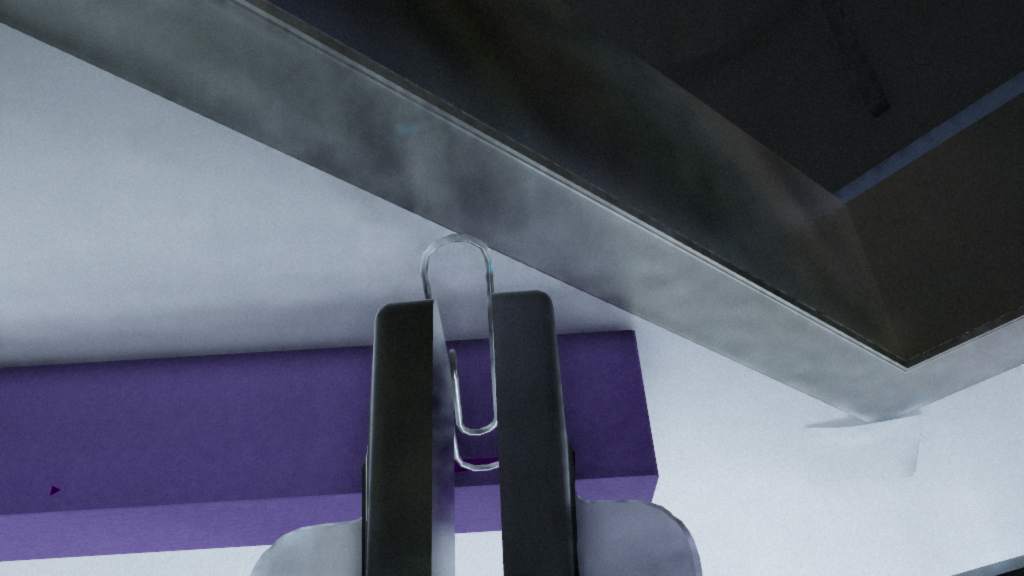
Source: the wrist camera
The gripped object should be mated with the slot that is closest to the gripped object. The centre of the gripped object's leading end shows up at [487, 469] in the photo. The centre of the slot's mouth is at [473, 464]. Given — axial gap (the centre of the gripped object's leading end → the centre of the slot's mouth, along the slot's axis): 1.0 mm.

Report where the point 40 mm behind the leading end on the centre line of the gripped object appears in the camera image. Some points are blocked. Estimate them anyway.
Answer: [467, 278]
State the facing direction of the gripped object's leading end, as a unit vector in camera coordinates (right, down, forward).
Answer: [0.04, 0.73, 0.68]
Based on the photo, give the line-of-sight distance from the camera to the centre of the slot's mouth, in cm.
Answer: 13.2 cm
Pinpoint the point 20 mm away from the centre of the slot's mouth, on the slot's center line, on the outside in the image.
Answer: [463, 404]
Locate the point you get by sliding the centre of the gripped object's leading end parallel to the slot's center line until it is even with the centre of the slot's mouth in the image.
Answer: [488, 472]
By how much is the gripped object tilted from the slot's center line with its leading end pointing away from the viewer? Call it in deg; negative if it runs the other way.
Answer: -11
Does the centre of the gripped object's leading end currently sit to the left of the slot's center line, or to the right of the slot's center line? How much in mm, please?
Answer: Right, 2.1 mm
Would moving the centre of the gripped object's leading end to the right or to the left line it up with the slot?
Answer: Left
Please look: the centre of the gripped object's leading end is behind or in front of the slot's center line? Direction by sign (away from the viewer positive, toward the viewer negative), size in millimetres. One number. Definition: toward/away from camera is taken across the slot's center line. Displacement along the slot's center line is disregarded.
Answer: -1.6
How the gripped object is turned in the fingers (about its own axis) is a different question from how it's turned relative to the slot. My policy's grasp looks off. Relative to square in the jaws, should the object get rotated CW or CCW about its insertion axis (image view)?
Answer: CW
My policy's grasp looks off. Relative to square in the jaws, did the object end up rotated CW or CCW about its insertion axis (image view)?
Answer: CCW
